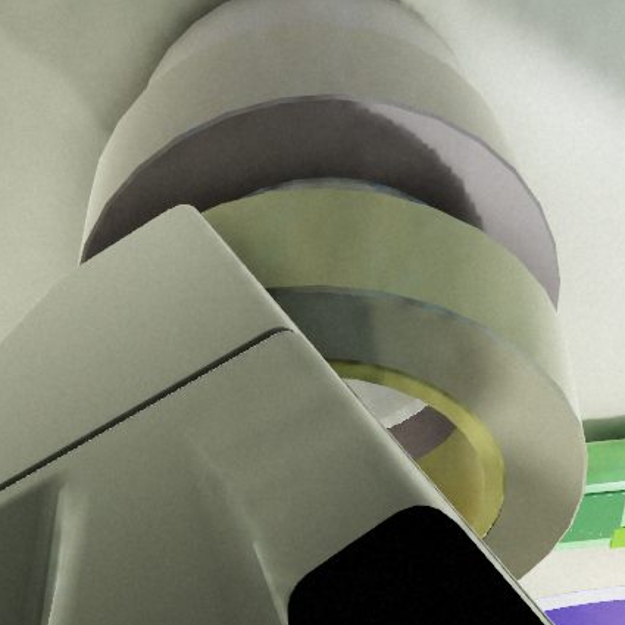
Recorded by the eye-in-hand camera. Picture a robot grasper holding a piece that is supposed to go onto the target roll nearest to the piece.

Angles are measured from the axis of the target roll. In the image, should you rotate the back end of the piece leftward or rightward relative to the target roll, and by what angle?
Rightward, 8°
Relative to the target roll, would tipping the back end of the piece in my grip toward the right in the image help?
Yes
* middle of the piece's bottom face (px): [329, 384]
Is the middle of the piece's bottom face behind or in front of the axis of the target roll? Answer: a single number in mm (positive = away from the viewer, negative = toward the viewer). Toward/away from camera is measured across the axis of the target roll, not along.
+0.8
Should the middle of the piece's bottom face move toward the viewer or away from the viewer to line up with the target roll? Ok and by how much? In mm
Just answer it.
toward, 0.8 mm
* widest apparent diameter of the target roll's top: 489 px
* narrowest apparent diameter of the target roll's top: 397 px
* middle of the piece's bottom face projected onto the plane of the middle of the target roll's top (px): [322, 332]
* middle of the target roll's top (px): [321, 325]
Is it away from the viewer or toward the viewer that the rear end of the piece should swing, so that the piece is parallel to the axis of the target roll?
toward
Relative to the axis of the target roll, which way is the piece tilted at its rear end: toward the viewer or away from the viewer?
away
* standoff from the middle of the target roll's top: 6.9 mm
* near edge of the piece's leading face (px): [298, 185]
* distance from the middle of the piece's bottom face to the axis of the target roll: 0.8 mm
